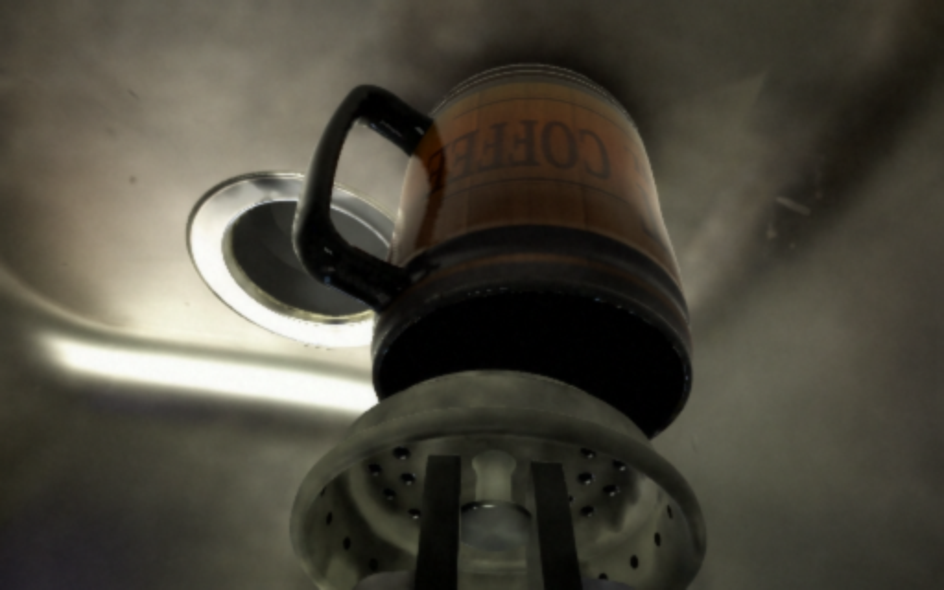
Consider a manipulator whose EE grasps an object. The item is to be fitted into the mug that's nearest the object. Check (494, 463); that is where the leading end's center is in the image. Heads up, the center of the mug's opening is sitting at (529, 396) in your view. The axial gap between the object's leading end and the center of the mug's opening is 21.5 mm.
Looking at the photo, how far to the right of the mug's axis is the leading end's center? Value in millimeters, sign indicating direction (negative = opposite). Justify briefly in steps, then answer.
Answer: Leading end at (494, 463), mug at (529, 396)
Gap along the axis ≈ 21.5 mm
Pushed straight in, it lands at (496, 386)
Its miss has a component of 32.7 px left
Scale that way ≈ 3.77 px/mm
Offset = 32.7 / 3.77 = 8.7 mm
Answer: -8.7
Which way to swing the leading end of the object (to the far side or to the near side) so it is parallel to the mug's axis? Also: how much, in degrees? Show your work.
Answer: If it were straight, the object would be seen about 64° from end-on
It's seen about 53° from end-on
Its back end leans 64 - 53 = 11° to the near side, so its leading end points to the far side
Answer: Near side, 11°
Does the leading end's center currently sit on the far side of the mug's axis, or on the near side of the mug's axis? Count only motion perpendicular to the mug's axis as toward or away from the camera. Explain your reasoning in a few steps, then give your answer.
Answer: Leading end at (494, 463), mug at (529, 396)
Gap along the axis ≈ 21.5 mm
Pushed straight in, it lands at (496, 386)
Its miss has a component of 10.0 px to the near side
Scale that way ≈ 2.1 px/mm
Offset = 10.0 / 2.1 = 4.8 mm
Answer: Near side
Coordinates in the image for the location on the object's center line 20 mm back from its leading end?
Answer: (493, 544)
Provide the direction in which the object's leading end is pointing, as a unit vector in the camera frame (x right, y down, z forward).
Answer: [0.05, -0.59, 0.81]
